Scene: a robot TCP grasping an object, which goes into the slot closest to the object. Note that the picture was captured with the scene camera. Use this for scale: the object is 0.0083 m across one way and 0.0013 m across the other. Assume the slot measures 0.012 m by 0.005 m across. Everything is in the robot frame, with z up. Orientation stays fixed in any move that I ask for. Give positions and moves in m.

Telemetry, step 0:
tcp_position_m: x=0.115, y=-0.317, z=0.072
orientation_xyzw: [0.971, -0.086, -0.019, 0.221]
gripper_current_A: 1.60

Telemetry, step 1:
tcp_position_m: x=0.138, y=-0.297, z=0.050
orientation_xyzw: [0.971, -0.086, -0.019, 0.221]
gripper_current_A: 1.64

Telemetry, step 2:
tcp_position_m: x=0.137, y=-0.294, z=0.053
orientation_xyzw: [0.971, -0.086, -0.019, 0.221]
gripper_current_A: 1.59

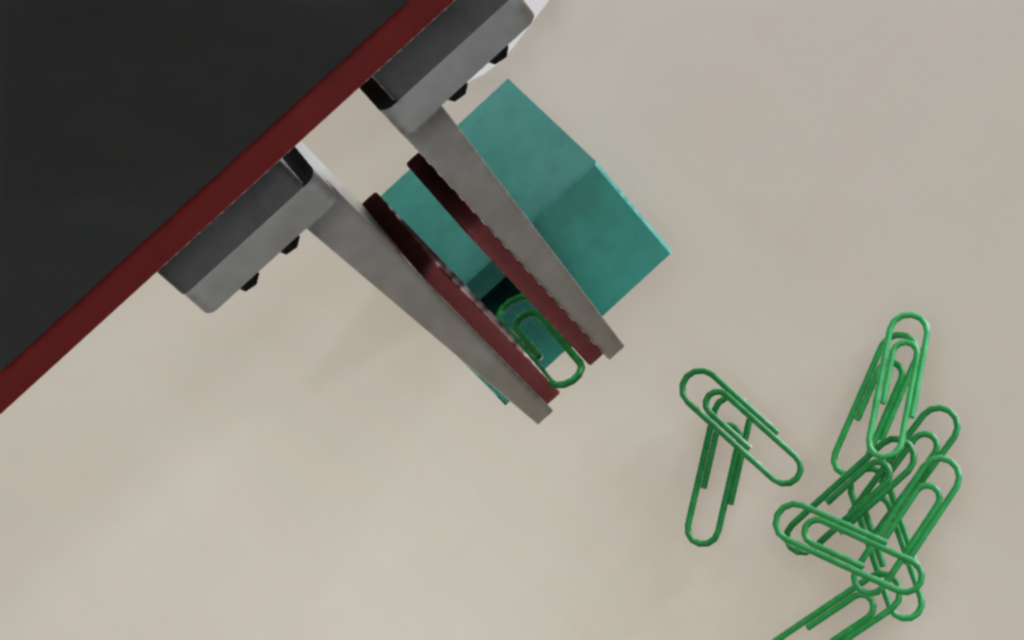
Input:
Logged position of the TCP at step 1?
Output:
x=0.138, y=-0.297, z=0.050

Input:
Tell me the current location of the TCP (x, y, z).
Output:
x=0.137, y=-0.294, z=0.053
